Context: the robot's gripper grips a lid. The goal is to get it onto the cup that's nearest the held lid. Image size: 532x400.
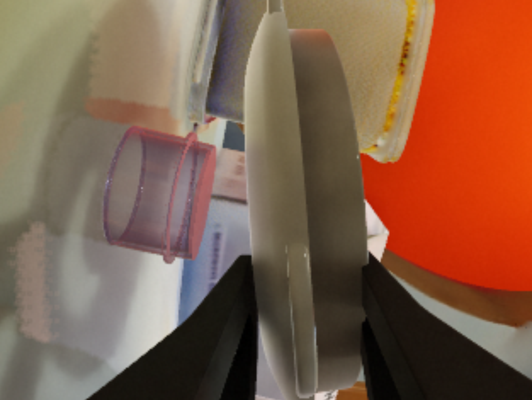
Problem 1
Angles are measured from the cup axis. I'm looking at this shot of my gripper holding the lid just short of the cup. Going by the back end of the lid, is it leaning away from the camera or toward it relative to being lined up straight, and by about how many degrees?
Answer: Toward the camera, 3°

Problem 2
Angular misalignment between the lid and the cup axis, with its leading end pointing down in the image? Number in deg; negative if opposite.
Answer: 14

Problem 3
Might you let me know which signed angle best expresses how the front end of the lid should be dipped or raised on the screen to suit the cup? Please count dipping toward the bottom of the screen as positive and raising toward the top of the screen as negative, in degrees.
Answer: -14°

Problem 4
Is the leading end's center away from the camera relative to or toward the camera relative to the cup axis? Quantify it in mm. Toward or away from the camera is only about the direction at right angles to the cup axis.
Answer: Unclear from this view: probably between 10 mm toward and 15 mm away. A closer look or another angle would help.

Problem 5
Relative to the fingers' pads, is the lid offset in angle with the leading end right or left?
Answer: Left
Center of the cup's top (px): (204, 203)
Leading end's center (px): (255, 214)
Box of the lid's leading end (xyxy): [242, 56, 268, 371]
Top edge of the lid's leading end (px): (247, 65)
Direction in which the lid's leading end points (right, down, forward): [-0.99, 0.06, -0.09]
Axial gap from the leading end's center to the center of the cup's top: 18 mm
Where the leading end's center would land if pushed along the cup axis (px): (205, 204)
